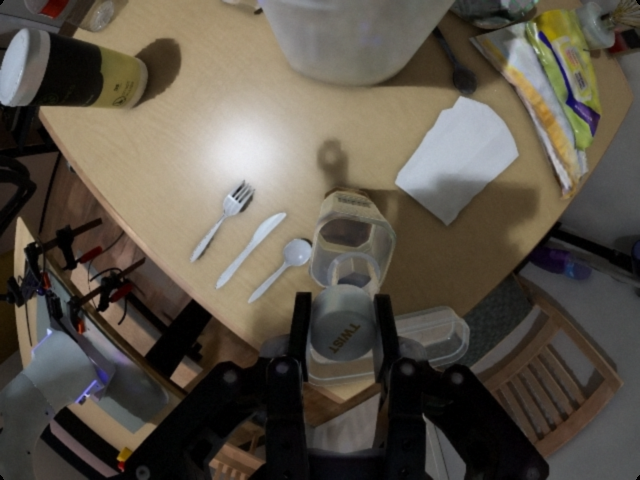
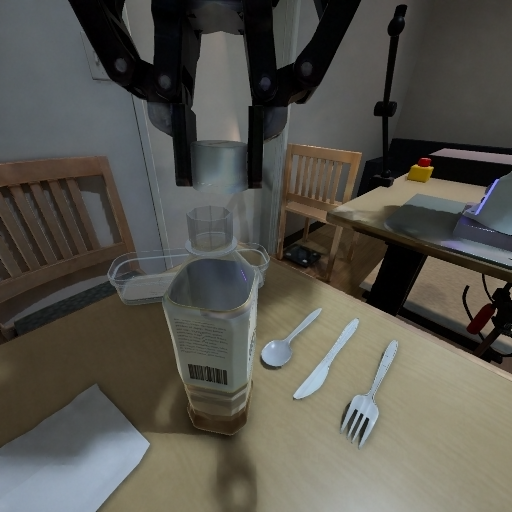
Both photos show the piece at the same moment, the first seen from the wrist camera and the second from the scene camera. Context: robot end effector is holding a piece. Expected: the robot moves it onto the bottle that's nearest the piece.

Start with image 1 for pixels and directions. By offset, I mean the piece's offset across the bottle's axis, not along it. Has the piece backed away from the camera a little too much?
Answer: Yes

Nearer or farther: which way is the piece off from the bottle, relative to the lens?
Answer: Farther

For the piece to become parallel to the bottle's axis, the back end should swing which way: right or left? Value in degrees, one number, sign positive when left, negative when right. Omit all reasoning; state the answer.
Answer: 0
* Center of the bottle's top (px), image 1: (355,292)
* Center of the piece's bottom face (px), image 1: (342,311)
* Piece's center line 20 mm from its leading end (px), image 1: (342,336)
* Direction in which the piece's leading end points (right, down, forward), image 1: [0.06, -0.30, 0.95]
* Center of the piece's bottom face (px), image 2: (221,185)
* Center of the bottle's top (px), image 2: (209,212)
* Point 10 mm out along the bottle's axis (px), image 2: (208,195)
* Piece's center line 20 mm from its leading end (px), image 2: (220,146)
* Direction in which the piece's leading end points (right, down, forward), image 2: [-0.04, 0.85, 0.53]
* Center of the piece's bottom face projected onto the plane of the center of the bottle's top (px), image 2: (222,210)
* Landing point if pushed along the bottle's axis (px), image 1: (342,297)
